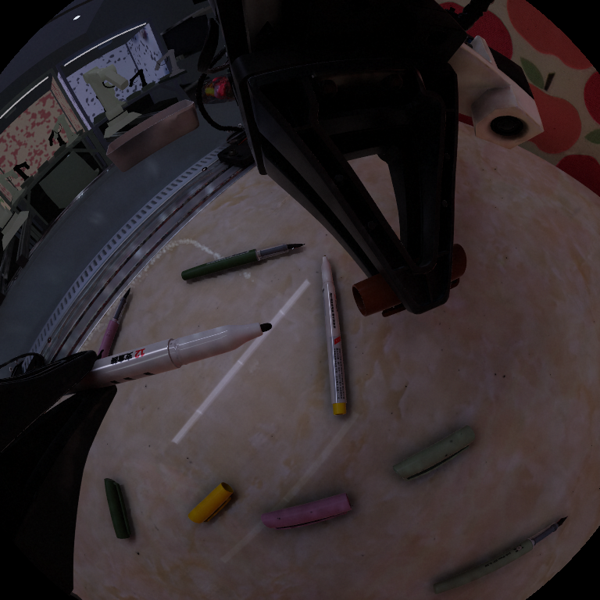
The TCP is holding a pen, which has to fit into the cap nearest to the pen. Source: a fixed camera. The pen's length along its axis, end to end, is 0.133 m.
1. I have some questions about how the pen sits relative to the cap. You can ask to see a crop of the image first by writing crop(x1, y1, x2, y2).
crop(170, 200, 420, 450)
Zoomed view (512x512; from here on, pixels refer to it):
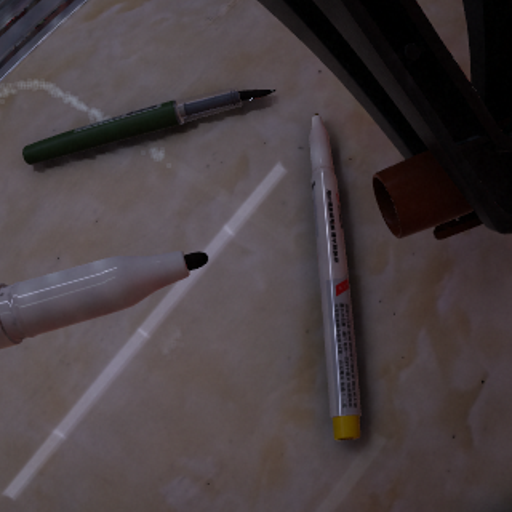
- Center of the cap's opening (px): x=386, y=206
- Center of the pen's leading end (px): x=208, y=256
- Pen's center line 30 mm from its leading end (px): x=26, y=309
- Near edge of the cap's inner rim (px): x=393, y=204
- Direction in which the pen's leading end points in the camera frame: [0.96, -0.29, 0.08]
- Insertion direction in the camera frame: [0.93, -0.36, 0.02]
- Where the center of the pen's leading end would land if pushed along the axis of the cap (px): x=381, y=190
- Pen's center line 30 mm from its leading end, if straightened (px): x=34, y=321
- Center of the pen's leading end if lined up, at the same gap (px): x=215, y=272

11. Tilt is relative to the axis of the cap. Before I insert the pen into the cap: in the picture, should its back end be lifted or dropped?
Dropped

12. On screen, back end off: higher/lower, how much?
Higher, 4°

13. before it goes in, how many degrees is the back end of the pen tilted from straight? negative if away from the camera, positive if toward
+4°
